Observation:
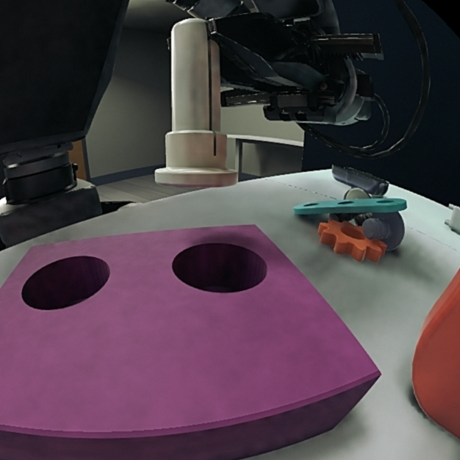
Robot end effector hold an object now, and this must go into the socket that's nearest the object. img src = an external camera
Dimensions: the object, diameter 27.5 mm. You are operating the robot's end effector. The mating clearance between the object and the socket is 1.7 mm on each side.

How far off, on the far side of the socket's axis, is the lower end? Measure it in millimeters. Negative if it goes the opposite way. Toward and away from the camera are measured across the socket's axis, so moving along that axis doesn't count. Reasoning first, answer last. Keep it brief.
Lower end at [196, 185], socket at [219, 263]
Gap along the axis ≈ 22.3 mm
Pushed straight in, it lands at [196, 243]
Its miss has a component of 19.3 px further from the camera
Scale that way ≈ 1.36 px/mm
Offset = 19.3 / 1.36 = 14.2 mm
So: 14.2
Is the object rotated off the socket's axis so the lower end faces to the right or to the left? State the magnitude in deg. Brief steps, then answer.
Lower end at [196, 185]
50 mm back along its center line: [195, 45]
If it were straight, that would be at [192, 40]
The difference has a component of 1.6 px to the right
At about 3.15 px/mm, that's 1.6 / 3.15 = 0.5 mm
Its back end leans asin(0.5 / 50) = 1° that way, so its lower end points to the left
So: 1° left
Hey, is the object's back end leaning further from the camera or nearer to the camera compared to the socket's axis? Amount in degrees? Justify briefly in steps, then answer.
If it were straight, the object would be seen about 77° from end-on
It's seen about 83° from end-on
Its back end leans 83 - 77 = 6° further from the camera, so its lower end points nearer to the camera
So: 6° further
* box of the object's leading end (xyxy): [155, 180, 237, 190]
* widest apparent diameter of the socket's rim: 95 px
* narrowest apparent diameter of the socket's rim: 49 px
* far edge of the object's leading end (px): [198, 180]
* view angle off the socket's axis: 60°
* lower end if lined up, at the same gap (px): [222, 196]
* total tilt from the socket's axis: 6°
